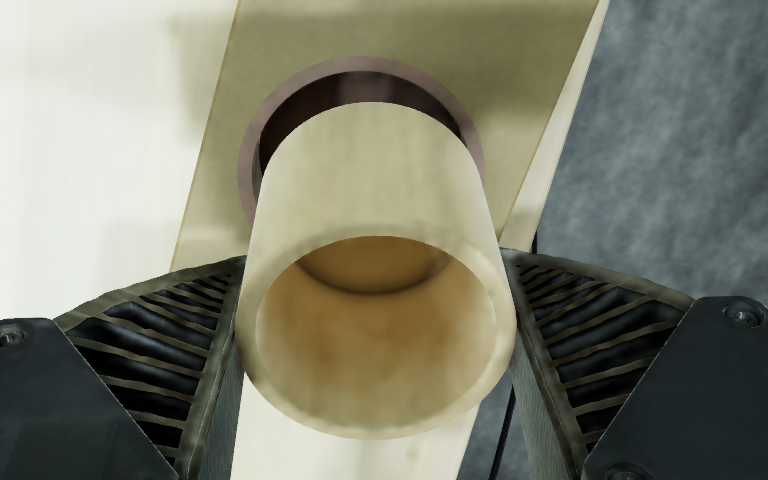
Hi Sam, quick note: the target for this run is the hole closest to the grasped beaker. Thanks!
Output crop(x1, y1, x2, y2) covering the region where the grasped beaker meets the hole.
crop(160, 0, 630, 470)
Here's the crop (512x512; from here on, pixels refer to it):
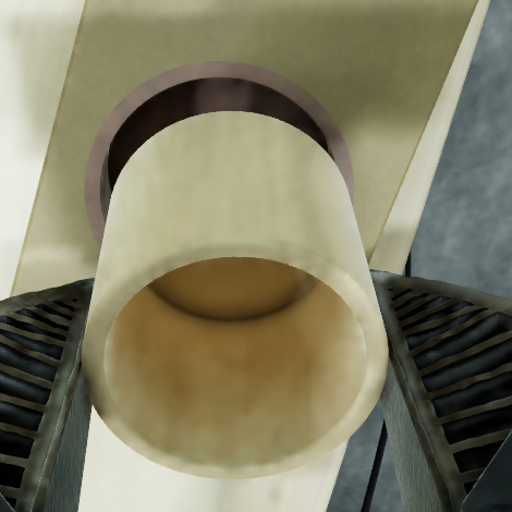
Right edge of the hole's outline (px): [339, 190]
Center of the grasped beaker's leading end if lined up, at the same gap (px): [220, 208]
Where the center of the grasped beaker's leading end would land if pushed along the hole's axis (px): [229, 209]
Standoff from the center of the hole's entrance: 8.7 mm
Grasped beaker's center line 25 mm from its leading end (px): [232, 278]
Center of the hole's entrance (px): [219, 195]

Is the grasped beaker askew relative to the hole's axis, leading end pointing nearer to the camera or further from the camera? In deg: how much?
Nearer, 8°

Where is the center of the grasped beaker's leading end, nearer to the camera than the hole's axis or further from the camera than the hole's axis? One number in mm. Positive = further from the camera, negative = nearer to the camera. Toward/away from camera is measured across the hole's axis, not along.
+3.7

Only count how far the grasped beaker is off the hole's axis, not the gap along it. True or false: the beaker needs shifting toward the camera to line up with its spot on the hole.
True
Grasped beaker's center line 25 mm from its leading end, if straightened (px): [232, 264]
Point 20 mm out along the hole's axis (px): [220, 225]
